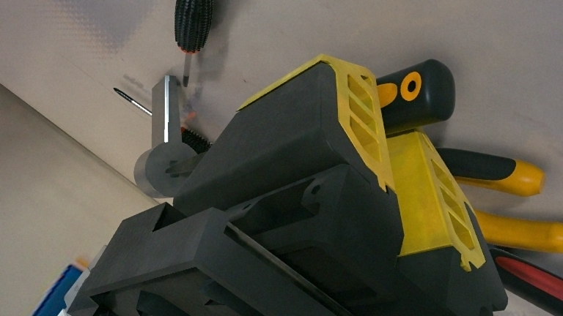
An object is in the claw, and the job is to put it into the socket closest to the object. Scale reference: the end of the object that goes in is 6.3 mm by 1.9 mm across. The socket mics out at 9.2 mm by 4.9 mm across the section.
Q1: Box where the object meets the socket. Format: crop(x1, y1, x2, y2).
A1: crop(130, 120, 230, 220)
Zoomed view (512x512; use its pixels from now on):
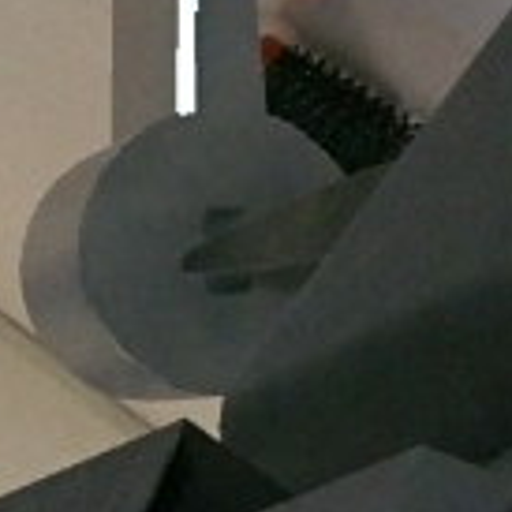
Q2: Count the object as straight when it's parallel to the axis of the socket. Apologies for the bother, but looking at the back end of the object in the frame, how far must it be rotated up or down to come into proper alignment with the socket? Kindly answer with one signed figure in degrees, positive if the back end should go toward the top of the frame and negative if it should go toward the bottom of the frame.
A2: -5°
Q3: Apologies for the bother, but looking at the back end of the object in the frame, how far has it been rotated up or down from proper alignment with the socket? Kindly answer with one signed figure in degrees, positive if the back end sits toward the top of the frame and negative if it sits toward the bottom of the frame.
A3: +5°
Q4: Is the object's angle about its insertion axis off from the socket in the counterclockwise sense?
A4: No.
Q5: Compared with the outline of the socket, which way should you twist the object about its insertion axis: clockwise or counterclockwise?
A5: Twist it counterclockwise.
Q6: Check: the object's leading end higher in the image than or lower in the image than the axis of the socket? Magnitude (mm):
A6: lower, 1.6 mm
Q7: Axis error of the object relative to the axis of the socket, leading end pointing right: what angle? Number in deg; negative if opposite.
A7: -15
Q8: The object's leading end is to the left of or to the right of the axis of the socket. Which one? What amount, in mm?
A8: left, 4.4 mm
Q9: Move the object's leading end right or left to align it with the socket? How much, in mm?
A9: right, 4.4 mm
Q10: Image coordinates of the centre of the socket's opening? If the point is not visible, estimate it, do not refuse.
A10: [227, 250]
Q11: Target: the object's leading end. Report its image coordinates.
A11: [186, 264]
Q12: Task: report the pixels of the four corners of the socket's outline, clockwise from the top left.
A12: [202, 207], [248, 206], [251, 293], [205, 295]
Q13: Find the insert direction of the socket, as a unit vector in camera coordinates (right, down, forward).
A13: [-0.42, 0.09, 0.90]
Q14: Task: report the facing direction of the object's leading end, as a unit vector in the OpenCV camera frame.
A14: [-0.64, 0.16, 0.75]
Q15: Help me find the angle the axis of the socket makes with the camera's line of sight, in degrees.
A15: 14°
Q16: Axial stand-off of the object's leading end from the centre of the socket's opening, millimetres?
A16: Hard to tell from nearly end-on: roughly 0 to 26 mm. A side view would help.
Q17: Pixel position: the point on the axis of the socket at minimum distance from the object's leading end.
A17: [227, 250]
